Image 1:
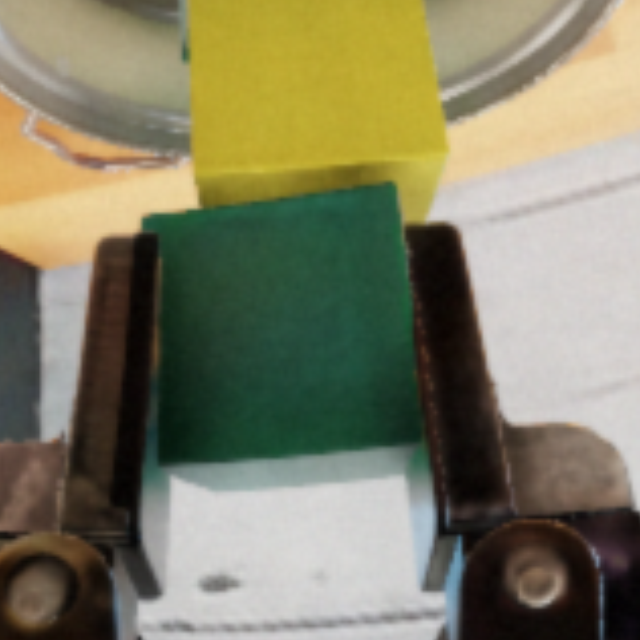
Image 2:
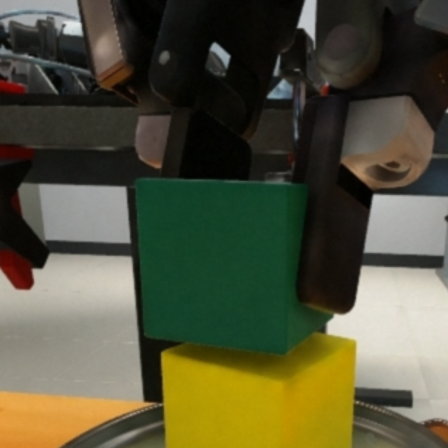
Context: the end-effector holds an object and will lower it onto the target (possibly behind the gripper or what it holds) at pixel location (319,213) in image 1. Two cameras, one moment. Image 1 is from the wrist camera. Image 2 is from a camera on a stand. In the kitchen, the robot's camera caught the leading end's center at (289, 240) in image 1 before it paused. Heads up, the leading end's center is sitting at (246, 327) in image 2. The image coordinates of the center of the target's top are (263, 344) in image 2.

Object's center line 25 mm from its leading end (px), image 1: (303, 438)
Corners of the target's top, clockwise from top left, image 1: (190, 174), (453, 154), (422, 242), (208, 258)
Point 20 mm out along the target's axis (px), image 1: (333, 369)
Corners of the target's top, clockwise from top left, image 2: (158, 350), (249, 318), (358, 339), (283, 382)
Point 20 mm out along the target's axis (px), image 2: (263, 247)
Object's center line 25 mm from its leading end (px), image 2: (245, 203)
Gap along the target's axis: 3.1 mm
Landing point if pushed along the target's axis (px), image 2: (247, 341)
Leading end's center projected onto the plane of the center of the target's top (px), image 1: (287, 217)

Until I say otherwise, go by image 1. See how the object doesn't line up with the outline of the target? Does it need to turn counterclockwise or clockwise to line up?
clockwise

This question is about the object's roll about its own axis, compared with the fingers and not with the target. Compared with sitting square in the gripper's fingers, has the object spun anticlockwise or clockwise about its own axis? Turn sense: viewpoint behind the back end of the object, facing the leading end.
Anticlockwise
